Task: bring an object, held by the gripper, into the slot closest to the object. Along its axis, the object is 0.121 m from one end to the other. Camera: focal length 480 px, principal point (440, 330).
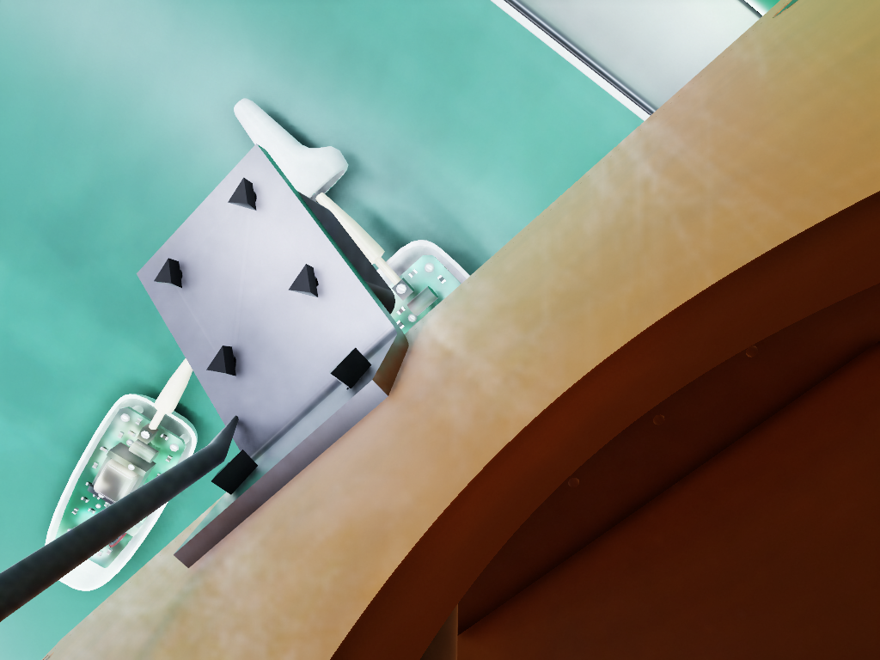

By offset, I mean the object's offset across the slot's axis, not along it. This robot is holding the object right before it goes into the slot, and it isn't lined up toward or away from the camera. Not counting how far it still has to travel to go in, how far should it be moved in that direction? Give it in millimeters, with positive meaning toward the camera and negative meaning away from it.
-9.9 mm
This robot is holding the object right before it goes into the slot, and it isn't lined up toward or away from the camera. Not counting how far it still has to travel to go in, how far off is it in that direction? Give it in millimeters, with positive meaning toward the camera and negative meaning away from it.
+9.9 mm
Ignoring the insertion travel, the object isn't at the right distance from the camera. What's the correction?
Move it farther from the camera.
